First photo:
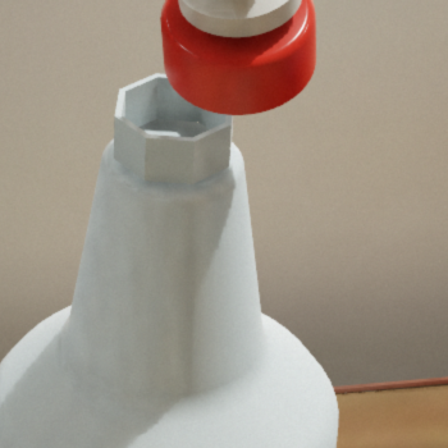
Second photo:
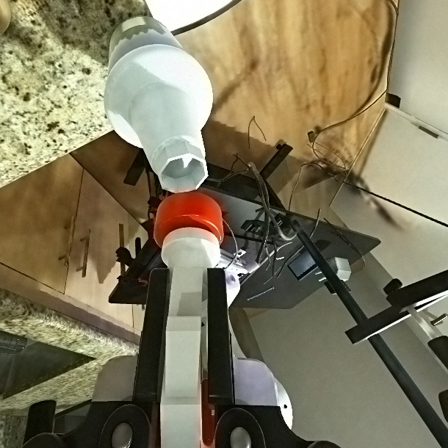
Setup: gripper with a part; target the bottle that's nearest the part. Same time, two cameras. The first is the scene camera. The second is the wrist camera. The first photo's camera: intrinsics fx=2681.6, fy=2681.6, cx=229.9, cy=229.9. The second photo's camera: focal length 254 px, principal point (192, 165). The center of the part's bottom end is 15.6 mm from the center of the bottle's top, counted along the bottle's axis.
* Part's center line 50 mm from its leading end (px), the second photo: (186, 321)
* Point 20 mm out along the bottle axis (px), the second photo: (192, 202)
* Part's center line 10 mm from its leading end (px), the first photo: (238, 26)
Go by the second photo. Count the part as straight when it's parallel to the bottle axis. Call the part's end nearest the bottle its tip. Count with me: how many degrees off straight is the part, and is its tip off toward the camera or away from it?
4 degrees, away from the camera.
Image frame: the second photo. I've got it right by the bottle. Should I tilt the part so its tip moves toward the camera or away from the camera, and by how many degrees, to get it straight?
Tip toward the camera, 4°
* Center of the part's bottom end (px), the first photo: (240, 58)
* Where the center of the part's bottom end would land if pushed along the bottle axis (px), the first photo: (236, 118)
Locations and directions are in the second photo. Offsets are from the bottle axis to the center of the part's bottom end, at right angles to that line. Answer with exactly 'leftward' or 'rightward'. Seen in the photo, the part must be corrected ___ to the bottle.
rightward
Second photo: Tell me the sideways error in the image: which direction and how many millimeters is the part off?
Left, 3.3 mm
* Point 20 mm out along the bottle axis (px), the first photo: (177, 30)
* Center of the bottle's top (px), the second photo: (183, 175)
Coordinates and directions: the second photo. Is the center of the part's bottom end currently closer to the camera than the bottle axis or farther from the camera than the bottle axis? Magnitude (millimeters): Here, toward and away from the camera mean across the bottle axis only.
Farther, 13.7 mm
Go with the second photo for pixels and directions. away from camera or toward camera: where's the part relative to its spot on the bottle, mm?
away from camera, 13.7 mm
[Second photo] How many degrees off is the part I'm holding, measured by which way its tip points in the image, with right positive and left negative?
13°
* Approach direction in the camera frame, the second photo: [-0.23, -0.60, 0.76]
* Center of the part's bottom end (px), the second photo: (189, 215)
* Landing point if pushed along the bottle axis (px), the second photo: (182, 194)
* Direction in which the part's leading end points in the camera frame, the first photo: [0.04, 0.64, 0.76]
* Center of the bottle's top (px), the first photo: (174, 106)
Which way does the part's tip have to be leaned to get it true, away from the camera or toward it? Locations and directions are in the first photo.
Toward
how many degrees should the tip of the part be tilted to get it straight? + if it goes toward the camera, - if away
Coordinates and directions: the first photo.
+13°
